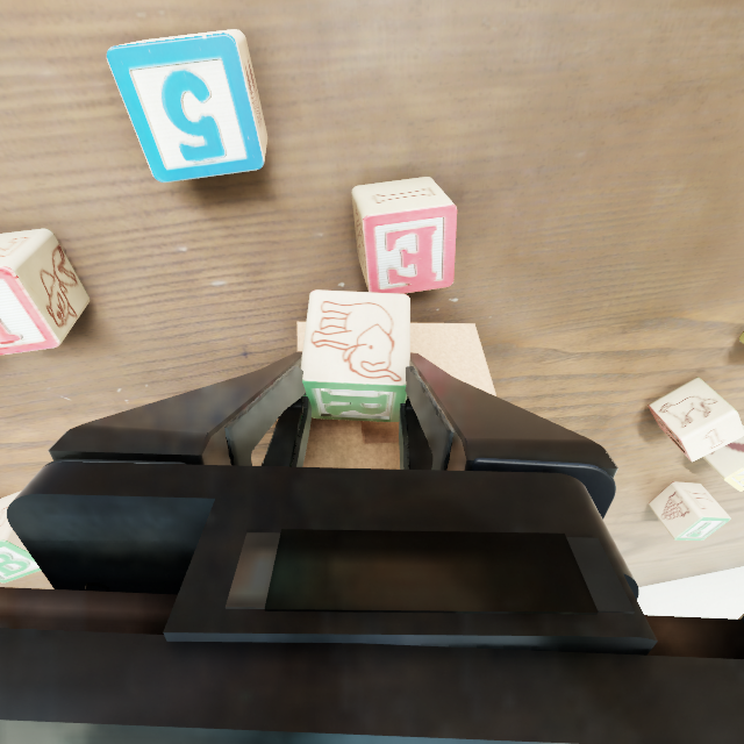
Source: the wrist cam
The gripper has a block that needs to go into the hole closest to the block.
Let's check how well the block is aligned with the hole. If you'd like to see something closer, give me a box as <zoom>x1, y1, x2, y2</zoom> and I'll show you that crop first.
<zoom>190, 280, 530, 620</zoom>
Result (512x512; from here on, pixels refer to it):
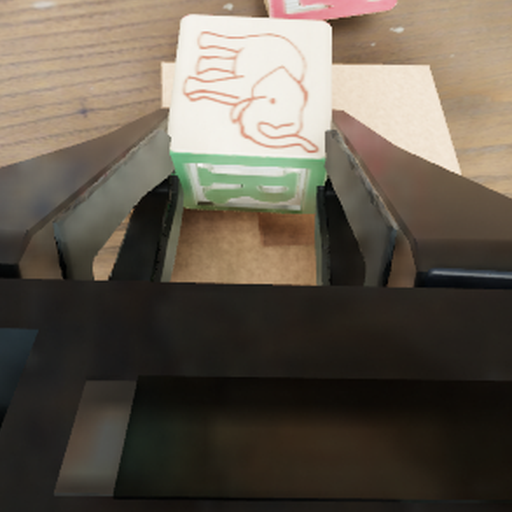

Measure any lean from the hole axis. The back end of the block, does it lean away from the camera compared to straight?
No

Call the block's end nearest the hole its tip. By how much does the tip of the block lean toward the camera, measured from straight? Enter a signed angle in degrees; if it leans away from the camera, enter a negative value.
-9°

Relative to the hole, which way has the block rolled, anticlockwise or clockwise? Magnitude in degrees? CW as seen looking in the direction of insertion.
8° clockwise

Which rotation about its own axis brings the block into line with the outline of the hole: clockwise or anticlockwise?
anticlockwise

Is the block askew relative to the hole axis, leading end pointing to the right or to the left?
right

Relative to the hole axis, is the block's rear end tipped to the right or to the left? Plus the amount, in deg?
5° left
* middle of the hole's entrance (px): [317, 184]
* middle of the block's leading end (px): [253, 150]
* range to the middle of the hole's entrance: 15.8 cm
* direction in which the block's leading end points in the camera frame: [-0.02, 0.43, 0.90]
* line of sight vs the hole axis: 31°
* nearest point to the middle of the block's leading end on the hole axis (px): [326, 163]
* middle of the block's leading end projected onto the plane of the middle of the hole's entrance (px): [248, 171]
